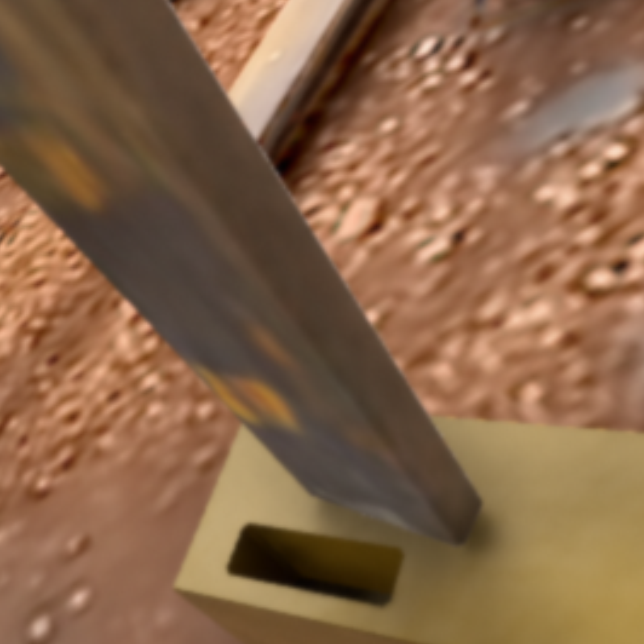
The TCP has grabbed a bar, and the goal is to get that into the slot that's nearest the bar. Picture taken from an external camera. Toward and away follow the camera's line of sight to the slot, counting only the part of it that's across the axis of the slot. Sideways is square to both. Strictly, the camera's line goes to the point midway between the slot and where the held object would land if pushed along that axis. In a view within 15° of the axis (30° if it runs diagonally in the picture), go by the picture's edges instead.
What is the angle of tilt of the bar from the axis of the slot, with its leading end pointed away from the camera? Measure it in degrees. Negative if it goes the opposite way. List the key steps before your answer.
Leading end at [391, 495]
50 mm back along its center line: [156, 199]
If it were straight, that would be at [167, 182]
The difference has a component of 6.1 px closer to the camera
At about 7.45 px/mm, that's 6.1 / 7.45 = 0.8 mm
Its tail end leans asin(0.8 / 50) = 1° that way, so its leading end points farther from the camera
Answer: 1
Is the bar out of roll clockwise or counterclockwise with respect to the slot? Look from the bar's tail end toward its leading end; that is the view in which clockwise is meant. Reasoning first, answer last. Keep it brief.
Across its leading end, its midline runs from [379, 519] to [402, 472]
Matched to the slot, that would run from [383, 520] to [398, 471]
So it's rolled about 10° clockwise
Answer: Clockwise
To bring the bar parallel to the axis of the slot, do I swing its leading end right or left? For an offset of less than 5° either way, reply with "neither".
neither
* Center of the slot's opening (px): [311, 561]
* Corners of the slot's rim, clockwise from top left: [244, 521], [406, 549], [388, 608], [223, 573]
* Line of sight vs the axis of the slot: 34°
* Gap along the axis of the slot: 1.1 mm
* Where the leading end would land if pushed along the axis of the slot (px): [394, 500]
